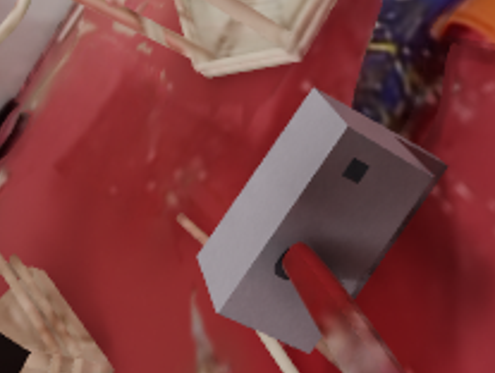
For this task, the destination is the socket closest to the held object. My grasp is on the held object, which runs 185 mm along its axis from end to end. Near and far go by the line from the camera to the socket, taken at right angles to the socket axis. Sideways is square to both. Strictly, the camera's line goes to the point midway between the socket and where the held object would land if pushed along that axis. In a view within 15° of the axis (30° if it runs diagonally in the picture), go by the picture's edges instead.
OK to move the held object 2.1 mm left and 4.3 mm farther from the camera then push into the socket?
Not yet. Tilt the held object's rear end 4 degrees left and 5 degrees closer to the camera, pivoting on its leading end. Then make that move, and slide it straight in.
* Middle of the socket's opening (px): [291, 262]
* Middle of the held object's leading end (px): [296, 256]
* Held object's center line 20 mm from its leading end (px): [325, 298]
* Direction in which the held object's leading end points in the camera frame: [-0.37, -0.27, 0.89]
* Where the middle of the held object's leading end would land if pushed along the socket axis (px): [292, 248]
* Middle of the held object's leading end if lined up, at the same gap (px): [295, 270]
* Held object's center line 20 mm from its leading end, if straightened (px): [318, 297]
